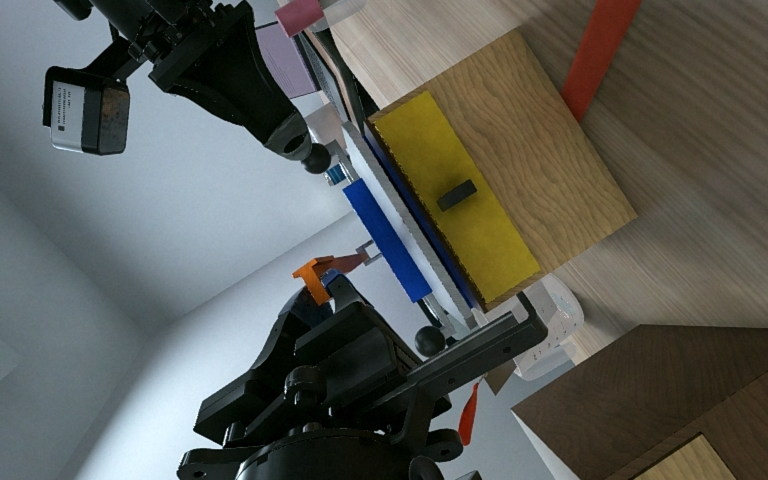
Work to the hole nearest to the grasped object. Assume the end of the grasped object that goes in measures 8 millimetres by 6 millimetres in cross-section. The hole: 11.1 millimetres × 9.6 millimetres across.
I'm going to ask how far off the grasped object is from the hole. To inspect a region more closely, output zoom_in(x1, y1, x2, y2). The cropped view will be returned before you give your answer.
zoom_in(320, 200, 420, 300)
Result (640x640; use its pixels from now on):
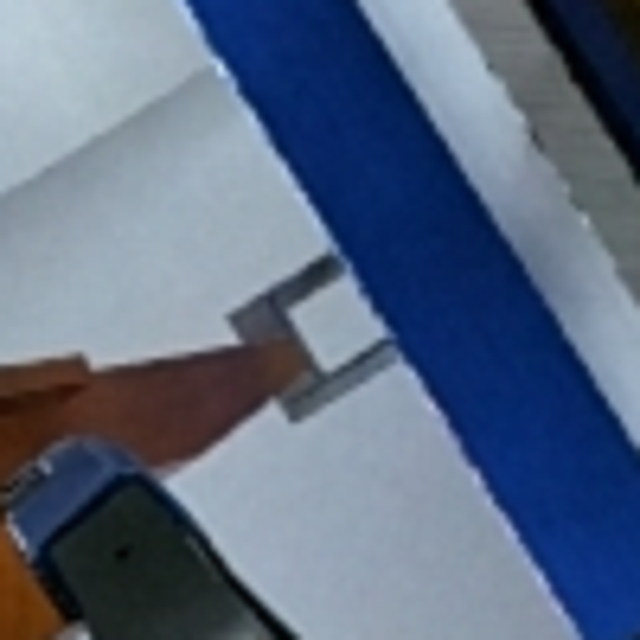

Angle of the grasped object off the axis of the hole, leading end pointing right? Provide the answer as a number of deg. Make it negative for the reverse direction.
15

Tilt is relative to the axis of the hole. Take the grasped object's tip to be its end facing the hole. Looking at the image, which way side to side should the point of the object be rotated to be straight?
Left

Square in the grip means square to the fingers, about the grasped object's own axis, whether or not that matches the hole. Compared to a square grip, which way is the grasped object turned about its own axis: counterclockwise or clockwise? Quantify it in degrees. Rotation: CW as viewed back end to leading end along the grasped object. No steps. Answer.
clockwise, 1 degree

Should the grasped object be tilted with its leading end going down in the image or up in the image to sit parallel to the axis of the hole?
down

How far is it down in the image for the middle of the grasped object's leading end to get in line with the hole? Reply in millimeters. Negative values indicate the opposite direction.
-6.2

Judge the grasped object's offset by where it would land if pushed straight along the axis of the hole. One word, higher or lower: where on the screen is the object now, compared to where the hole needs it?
lower
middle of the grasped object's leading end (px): [277, 369]
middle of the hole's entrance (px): [341, 319]
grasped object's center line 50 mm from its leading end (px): [136, 400]
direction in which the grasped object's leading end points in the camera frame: [0.24, -0.02, 0.97]

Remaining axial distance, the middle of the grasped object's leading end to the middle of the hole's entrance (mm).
Hard to tell when looking along the axis: probably 0 to 7 mm. A side view would help.
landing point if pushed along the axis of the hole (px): [277, 369]
